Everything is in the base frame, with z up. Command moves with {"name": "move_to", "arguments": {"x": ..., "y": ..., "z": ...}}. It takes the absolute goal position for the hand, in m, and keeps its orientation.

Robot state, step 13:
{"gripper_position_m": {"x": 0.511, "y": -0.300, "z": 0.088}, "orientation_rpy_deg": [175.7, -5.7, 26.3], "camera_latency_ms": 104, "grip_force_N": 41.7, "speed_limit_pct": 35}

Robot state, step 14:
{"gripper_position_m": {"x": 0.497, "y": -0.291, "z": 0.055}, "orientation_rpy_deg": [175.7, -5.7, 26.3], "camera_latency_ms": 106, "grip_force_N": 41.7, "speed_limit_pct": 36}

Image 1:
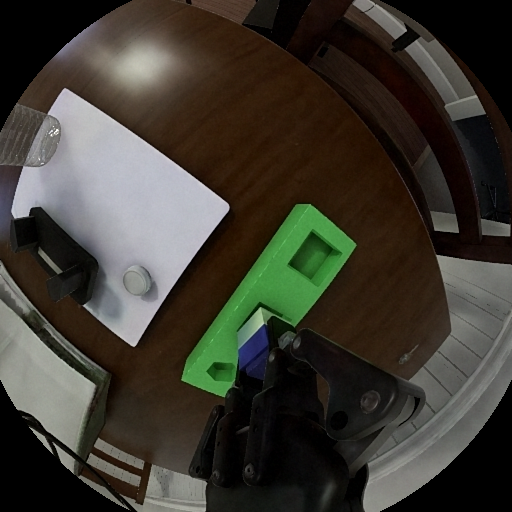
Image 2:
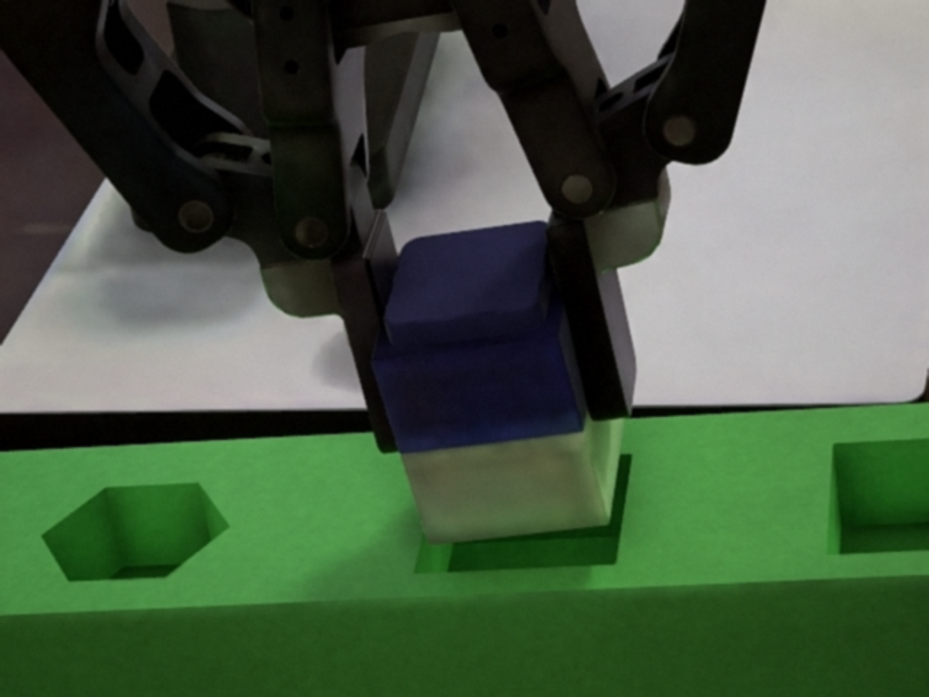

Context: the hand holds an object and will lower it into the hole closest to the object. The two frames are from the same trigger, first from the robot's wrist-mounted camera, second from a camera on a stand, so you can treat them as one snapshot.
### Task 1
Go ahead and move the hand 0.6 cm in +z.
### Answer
{"name": "move_to", "arguments": {"x": 0.497, "y": -0.291, "z": 0.061}}
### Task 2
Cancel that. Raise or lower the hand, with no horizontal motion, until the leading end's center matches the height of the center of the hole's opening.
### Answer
{"name": "move_to", "arguments": {"x": 0.497, "y": -0.291, "z": 0.050}}
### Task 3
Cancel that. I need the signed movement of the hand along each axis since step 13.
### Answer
{"x": -0.014, "y": 0.009, "z": -0.033}
